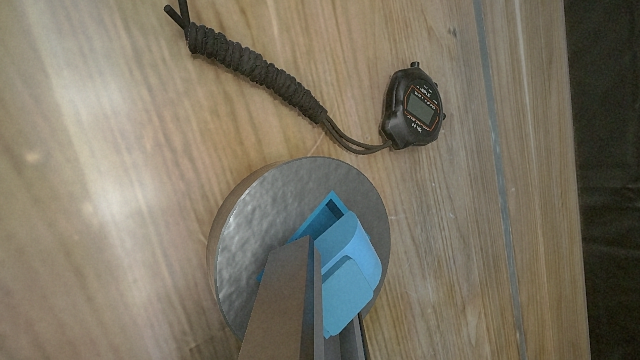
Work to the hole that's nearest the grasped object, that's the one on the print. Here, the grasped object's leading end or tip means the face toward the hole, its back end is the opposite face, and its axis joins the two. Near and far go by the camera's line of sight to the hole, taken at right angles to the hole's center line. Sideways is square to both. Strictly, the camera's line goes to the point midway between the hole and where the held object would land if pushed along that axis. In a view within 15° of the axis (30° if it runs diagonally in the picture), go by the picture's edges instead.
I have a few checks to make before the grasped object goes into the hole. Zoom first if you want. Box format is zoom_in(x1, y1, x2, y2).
zoom_in(180, 120, 420, 360)
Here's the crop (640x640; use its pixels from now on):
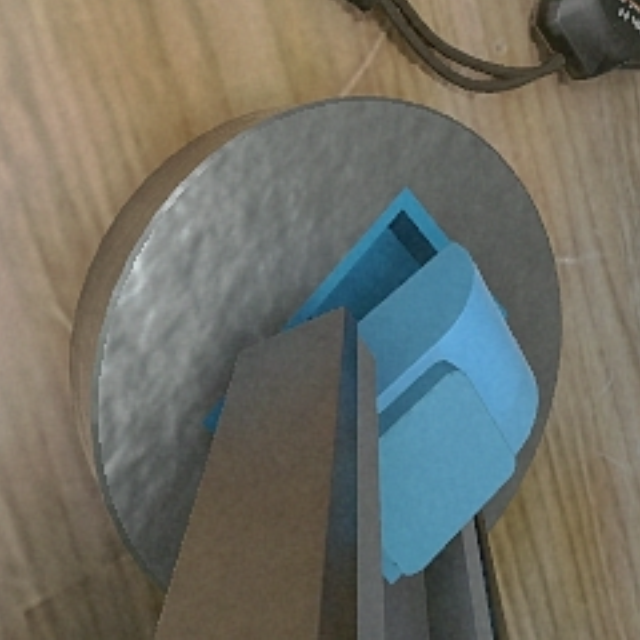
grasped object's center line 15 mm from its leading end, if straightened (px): (444, 401)
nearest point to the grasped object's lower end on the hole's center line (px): (403, 375)
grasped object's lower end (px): (397, 376)

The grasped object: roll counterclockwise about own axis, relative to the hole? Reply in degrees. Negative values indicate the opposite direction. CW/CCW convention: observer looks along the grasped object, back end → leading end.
-7

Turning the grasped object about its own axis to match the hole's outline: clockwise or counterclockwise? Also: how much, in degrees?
7° counterclockwise
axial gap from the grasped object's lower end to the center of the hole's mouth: 10.5 mm
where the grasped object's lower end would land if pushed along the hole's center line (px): (369, 362)
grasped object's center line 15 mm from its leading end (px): (441, 414)

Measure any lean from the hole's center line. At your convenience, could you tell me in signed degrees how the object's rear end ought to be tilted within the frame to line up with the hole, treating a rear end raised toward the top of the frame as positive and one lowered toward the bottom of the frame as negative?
+9°
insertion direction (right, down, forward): [-0.52, -0.01, 0.86]

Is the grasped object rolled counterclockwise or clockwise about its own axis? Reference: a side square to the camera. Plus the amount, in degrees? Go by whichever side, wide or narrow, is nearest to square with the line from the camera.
12° clockwise

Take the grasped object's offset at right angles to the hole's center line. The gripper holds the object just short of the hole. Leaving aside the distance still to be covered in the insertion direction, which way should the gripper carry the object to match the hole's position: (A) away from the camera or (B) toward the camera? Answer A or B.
A
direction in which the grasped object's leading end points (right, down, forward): [-0.48, -0.16, 0.86]
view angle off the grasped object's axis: 41°
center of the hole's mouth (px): (375, 361)
